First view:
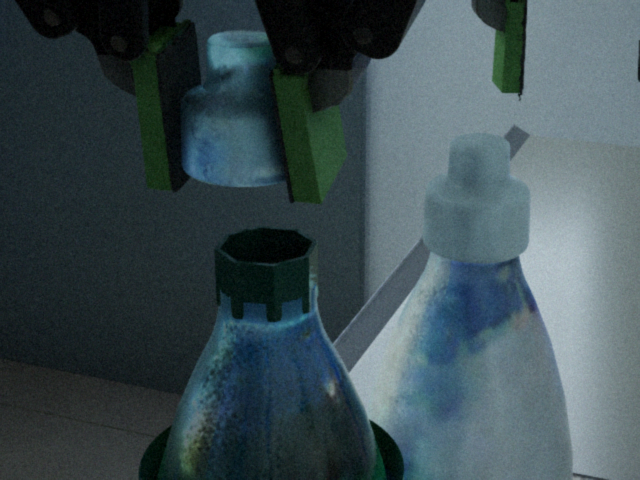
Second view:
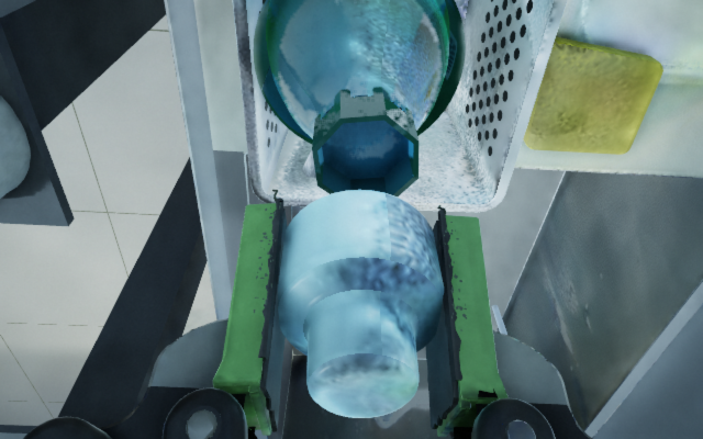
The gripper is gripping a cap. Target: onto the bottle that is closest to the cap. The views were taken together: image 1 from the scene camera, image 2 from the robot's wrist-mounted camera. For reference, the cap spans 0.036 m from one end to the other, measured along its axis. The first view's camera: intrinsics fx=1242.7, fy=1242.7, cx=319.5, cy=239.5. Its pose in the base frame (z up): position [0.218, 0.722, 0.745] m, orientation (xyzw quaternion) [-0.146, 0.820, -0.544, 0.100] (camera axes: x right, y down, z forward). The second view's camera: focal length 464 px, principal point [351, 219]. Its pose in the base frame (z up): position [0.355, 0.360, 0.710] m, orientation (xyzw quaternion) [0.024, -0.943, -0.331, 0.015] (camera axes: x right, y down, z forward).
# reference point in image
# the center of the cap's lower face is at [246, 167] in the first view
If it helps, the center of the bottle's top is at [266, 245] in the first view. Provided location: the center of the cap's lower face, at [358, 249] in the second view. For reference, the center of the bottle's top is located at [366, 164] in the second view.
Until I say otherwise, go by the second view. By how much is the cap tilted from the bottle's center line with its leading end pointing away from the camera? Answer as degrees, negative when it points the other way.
1.0
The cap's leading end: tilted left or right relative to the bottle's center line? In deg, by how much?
0.1° right
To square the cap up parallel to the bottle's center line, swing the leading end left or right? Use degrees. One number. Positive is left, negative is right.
0.1
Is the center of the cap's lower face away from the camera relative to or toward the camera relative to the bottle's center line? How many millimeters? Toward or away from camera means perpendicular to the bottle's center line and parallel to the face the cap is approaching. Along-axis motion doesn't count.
6.8 mm away
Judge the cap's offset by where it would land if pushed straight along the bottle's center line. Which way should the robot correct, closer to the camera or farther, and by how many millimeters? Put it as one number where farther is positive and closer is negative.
-6.8 mm
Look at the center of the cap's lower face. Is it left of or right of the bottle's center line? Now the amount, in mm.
3.0 mm left
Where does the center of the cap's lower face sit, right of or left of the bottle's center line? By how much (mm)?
3.0 mm left
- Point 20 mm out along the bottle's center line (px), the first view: [265, 178]
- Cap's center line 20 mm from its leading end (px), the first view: [244, 95]
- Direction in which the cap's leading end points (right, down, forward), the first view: [0.00, 0.93, 0.37]
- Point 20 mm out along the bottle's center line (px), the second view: [369, 211]
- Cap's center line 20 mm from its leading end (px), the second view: [360, 317]
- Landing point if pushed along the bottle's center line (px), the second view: [356, 186]
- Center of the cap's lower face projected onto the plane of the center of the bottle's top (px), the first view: [249, 253]
